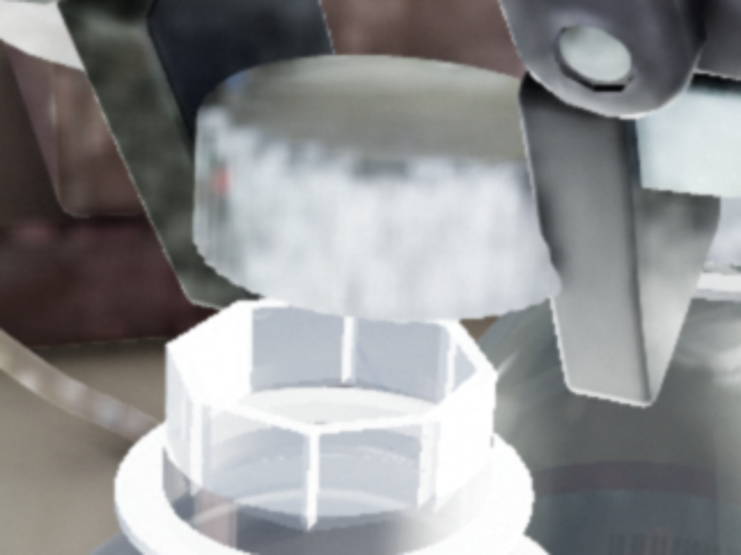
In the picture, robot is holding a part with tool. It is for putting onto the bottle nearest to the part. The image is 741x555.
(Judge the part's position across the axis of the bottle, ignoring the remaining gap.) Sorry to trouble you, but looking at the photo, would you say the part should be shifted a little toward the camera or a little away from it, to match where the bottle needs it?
toward

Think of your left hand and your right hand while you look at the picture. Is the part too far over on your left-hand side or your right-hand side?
It's too far over on the right-hand side.

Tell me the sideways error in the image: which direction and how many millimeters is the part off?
Right, 4.1 mm

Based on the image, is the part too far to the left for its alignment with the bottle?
No
